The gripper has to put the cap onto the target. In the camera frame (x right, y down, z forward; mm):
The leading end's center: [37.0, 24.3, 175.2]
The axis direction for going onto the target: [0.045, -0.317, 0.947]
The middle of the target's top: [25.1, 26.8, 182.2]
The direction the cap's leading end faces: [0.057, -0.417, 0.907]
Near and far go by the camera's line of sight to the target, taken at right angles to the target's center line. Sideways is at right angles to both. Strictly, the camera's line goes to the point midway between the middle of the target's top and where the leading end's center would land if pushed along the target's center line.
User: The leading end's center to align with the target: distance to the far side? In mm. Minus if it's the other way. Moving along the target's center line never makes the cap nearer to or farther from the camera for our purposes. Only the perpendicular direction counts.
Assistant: 1.0
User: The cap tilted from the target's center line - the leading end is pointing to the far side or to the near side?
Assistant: near side
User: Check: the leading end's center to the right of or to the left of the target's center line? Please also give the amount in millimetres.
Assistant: 13.0 mm right
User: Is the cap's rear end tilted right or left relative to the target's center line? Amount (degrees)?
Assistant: 2 deg left
